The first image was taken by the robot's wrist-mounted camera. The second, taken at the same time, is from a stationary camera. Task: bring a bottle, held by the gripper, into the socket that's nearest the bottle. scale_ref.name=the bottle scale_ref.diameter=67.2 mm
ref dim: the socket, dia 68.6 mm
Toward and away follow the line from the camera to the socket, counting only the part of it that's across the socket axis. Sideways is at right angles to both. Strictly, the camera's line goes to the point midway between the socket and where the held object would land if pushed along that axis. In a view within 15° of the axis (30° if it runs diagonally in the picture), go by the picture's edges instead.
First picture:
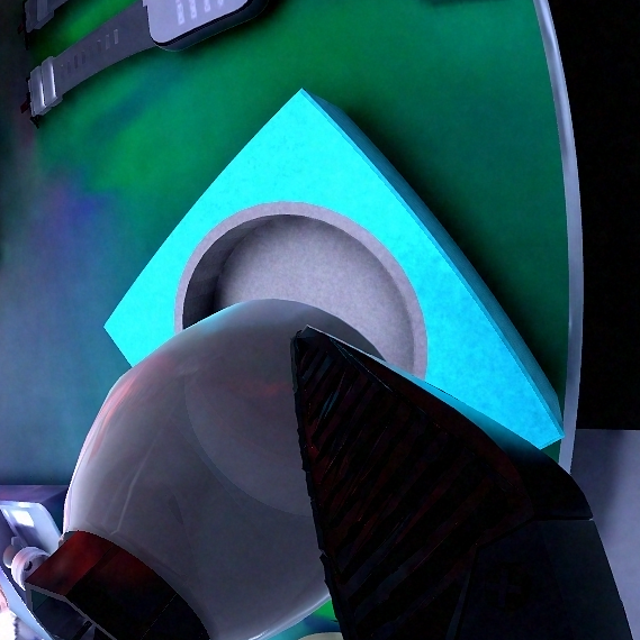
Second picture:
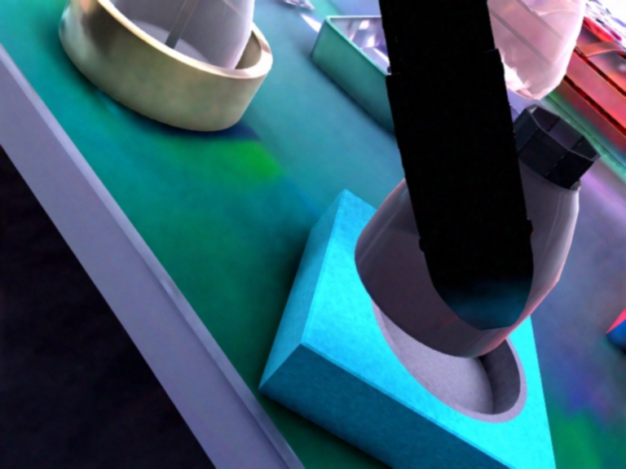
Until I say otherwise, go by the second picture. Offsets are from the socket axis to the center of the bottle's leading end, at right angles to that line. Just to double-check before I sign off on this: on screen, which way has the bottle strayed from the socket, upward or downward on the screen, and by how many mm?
Upward, 18.8 mm
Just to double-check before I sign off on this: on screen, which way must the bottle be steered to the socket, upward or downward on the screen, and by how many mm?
Downward, 18.8 mm
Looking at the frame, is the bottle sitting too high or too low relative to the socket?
Too high
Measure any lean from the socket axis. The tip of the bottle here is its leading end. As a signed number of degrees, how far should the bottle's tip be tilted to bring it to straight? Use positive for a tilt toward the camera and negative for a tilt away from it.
+2.1°
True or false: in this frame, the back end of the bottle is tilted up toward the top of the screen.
True
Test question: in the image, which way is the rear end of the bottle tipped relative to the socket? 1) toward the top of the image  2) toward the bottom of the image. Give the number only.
1
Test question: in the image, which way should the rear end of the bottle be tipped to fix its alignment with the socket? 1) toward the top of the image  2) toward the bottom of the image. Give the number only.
2
